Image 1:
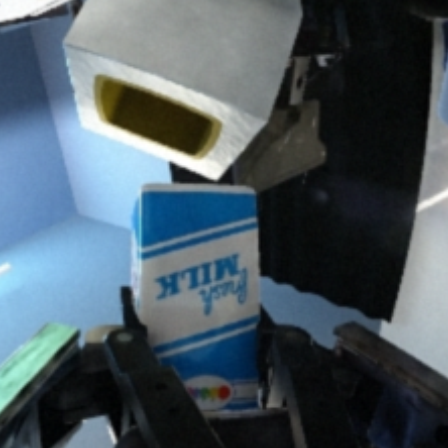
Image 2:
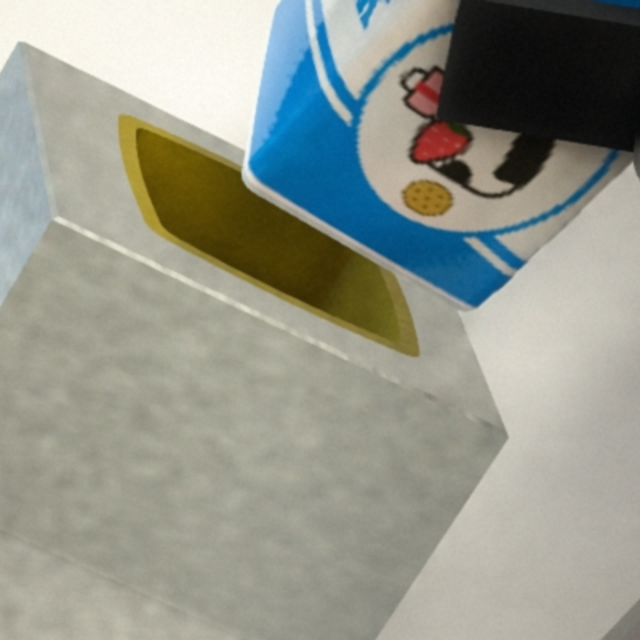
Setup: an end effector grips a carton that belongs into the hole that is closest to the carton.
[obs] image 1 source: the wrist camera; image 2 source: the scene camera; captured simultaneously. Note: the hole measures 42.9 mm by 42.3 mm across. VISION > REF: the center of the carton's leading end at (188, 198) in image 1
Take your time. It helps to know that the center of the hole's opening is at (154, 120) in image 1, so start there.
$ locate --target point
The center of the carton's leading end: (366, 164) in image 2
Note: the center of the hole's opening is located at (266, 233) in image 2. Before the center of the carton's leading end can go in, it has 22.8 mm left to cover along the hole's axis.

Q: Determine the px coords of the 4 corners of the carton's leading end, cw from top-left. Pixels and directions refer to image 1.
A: (140, 181), (256, 185), (224, 211), (131, 209)
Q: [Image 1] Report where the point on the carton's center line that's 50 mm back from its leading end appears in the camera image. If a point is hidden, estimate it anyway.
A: (191, 338)
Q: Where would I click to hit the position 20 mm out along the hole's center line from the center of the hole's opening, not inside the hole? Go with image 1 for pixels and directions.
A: (134, 167)
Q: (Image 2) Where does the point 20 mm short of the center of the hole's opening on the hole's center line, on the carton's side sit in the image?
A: (335, 121)
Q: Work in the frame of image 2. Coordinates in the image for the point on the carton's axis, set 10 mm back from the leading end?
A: (407, 122)
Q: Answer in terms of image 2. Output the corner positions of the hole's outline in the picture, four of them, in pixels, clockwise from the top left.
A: (127, 116), (368, 234), (412, 354), (155, 231)
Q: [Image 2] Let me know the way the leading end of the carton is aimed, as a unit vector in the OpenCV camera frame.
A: [-0.53, 0.55, 0.65]
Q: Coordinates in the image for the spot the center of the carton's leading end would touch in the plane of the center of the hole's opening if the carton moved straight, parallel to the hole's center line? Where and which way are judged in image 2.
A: (284, 296)
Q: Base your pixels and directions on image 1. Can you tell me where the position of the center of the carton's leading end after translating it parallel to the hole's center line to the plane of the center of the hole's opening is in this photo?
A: (209, 144)
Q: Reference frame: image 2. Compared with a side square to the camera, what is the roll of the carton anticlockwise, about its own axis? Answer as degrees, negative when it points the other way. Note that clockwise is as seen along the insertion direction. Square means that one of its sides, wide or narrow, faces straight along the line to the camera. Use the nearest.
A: 23.4
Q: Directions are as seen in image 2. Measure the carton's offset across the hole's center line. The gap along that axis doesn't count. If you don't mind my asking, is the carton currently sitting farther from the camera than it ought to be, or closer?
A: closer
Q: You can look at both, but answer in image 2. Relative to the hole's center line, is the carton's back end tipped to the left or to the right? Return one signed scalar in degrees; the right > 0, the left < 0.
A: 9.9
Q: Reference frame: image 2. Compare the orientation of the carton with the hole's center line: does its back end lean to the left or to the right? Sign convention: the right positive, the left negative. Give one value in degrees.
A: 9.9
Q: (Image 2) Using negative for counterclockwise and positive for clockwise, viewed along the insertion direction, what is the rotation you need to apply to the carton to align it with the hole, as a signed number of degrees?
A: -1.8°
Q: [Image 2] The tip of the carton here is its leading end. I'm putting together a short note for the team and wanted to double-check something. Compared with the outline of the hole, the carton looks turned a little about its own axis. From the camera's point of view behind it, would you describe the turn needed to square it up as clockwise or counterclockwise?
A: Counterclockwise
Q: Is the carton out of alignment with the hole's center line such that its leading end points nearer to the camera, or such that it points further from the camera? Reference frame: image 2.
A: Further
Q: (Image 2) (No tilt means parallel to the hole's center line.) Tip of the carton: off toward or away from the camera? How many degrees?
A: Away, 21.1°
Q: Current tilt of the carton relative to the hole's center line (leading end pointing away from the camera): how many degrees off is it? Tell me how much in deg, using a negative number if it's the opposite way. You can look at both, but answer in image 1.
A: 3.0
